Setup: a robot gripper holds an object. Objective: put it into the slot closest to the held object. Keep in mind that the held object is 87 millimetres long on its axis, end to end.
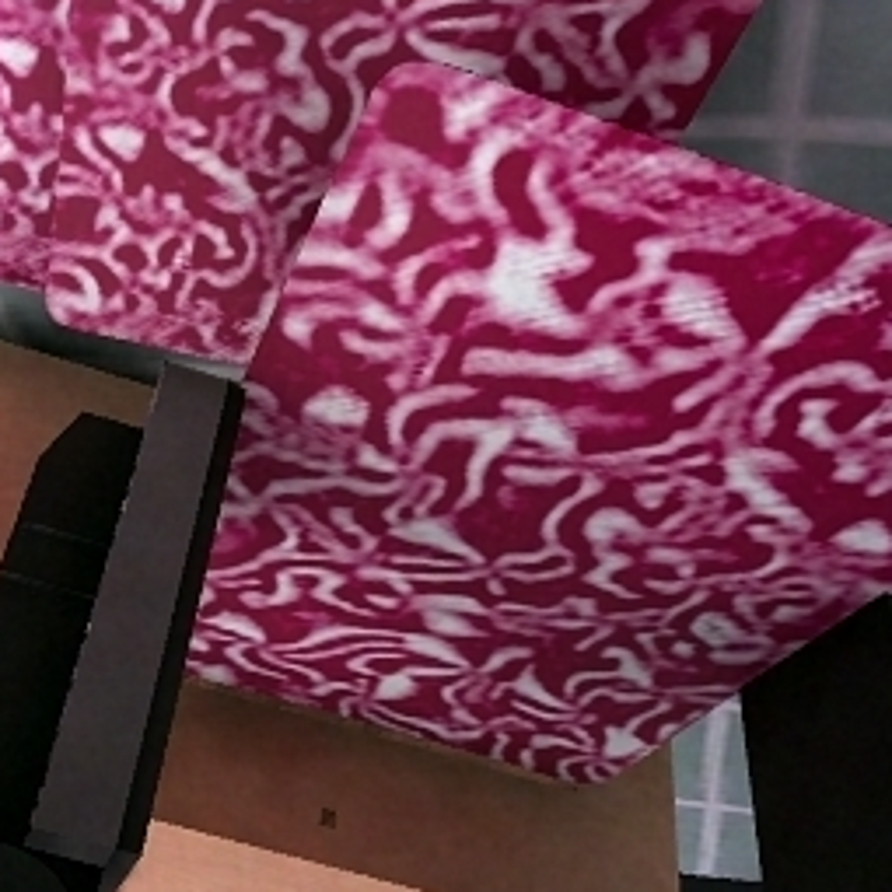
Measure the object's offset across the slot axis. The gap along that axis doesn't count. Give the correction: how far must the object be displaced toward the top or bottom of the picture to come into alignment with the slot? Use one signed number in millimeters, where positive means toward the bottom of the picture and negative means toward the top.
-1.6 mm

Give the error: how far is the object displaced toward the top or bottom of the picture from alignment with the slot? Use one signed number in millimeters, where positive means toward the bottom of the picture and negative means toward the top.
+1.6 mm

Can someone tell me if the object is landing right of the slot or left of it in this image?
It's landing right of it.

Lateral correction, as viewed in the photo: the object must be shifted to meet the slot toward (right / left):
Left

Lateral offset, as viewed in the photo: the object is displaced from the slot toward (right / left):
Right
